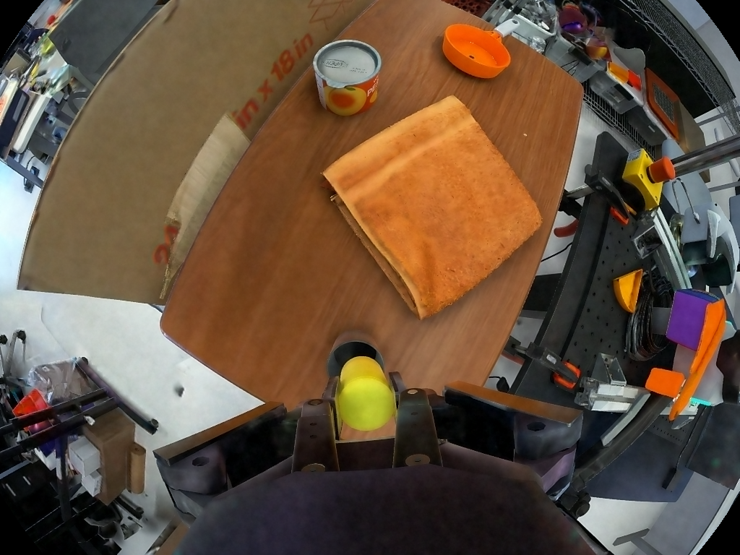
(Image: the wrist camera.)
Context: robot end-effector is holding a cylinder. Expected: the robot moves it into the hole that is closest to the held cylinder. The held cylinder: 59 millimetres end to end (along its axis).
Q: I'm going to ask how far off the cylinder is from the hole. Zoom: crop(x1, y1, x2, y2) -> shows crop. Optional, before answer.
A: crop(310, 310, 430, 430)
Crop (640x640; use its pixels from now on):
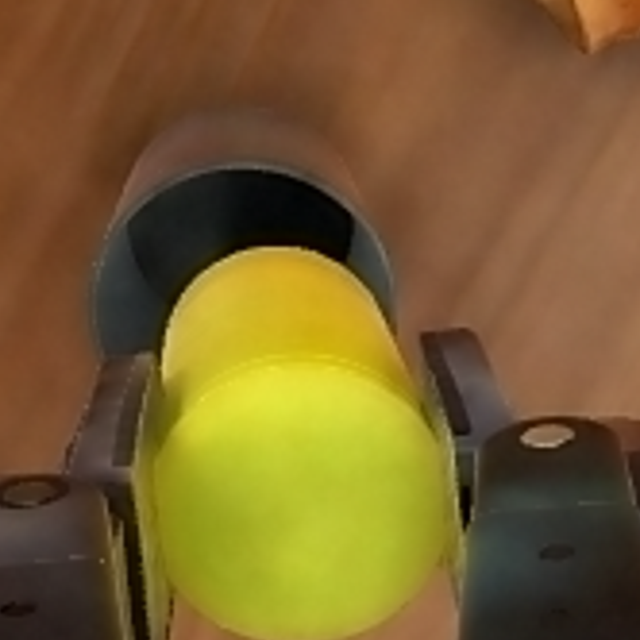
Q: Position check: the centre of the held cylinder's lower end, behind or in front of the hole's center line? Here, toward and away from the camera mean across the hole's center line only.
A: Behind
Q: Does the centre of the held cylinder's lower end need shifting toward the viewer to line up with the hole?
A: Yes
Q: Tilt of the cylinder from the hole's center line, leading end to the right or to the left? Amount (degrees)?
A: 1 degree left
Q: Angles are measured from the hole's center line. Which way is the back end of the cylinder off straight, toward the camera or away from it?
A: Toward the camera, by 2°.
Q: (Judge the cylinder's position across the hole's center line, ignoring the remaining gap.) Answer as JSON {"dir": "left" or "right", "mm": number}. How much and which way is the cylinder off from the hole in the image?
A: {"dir": "right", "mm": 4}
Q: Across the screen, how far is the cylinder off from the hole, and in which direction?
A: 4 mm to the right
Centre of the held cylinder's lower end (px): [276, 354]
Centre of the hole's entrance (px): [243, 311]
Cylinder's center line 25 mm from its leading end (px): [284, 408]
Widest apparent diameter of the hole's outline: 293 px
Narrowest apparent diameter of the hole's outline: 277 px
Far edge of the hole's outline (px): [252, 448]
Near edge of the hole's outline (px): [234, 168]
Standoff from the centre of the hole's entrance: 15 mm
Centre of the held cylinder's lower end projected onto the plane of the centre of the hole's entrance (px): [273, 322]
